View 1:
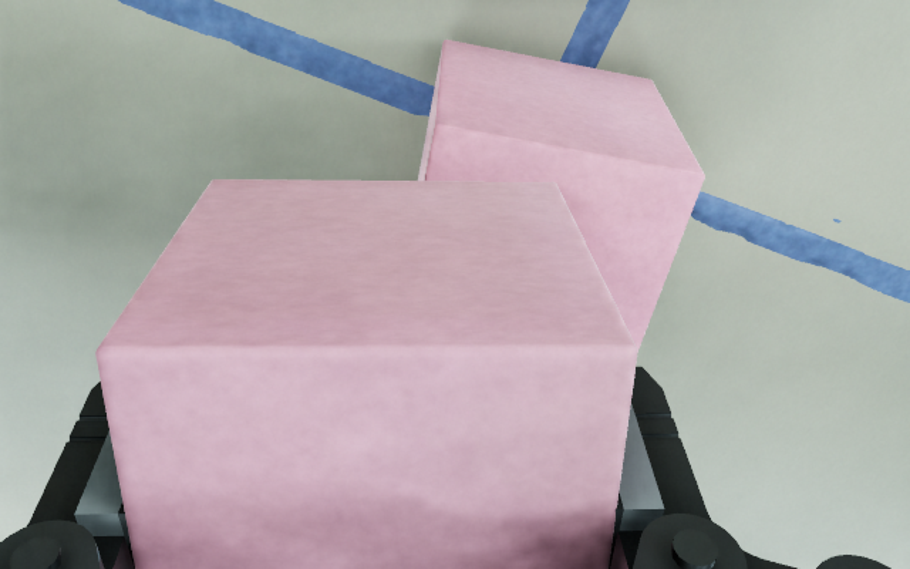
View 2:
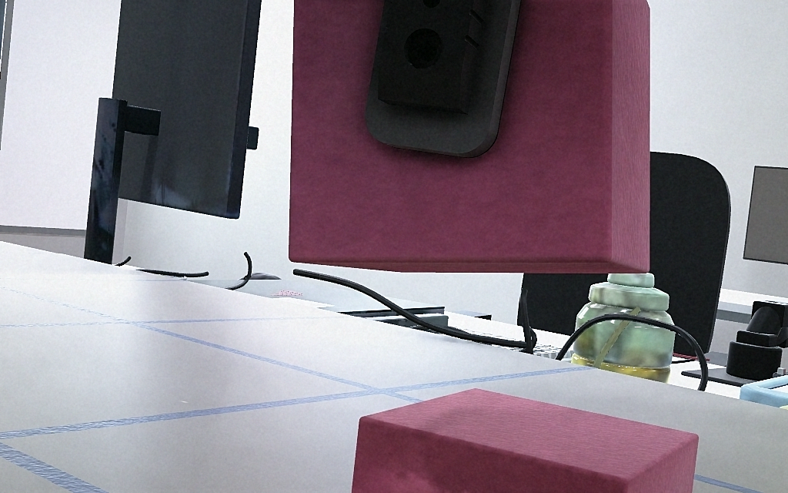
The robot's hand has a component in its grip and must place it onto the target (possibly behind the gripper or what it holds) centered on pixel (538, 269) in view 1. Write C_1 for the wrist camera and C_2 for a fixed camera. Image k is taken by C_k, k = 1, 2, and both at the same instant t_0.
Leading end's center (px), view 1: [387, 327]
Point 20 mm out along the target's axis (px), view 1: [545, 320]
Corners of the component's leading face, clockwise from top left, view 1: [210, 177], [557, 180], [535, 452], [239, 455]
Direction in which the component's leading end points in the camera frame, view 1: [-0.05, -0.43, 0.90]
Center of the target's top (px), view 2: [537, 425]
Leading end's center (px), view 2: [484, 268]
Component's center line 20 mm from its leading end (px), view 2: [485, 166]
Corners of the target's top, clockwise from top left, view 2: [355, 415], [473, 386], [701, 433], [628, 480]
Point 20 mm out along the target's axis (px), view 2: [547, 336]
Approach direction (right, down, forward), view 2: [-0.11, 0.99, 0.05]
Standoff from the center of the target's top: 35.1 mm
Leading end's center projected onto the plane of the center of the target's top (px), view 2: [464, 444]
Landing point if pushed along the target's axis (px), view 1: [401, 235]

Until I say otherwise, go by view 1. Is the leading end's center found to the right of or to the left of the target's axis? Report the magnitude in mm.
Left, 30.7 mm

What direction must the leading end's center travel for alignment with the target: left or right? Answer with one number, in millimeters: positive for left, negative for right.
-30.7

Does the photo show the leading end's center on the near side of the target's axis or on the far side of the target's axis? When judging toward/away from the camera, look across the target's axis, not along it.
Near side

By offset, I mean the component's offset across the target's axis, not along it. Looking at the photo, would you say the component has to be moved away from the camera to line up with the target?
Yes

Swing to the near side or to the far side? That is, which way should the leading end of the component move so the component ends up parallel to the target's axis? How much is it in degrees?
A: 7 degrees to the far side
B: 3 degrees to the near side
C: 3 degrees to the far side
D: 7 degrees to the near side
D

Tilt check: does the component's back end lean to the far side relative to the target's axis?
No

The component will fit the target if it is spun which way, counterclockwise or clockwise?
clockwise

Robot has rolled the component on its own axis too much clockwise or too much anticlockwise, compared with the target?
anticlockwise

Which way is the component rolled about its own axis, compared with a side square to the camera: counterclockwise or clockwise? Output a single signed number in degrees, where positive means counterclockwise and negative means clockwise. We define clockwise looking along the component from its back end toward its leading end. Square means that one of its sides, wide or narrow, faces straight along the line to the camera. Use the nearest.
3

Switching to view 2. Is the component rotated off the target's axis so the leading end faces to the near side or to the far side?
Near side

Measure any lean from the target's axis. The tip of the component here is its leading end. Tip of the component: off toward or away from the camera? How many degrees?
Toward, 5°
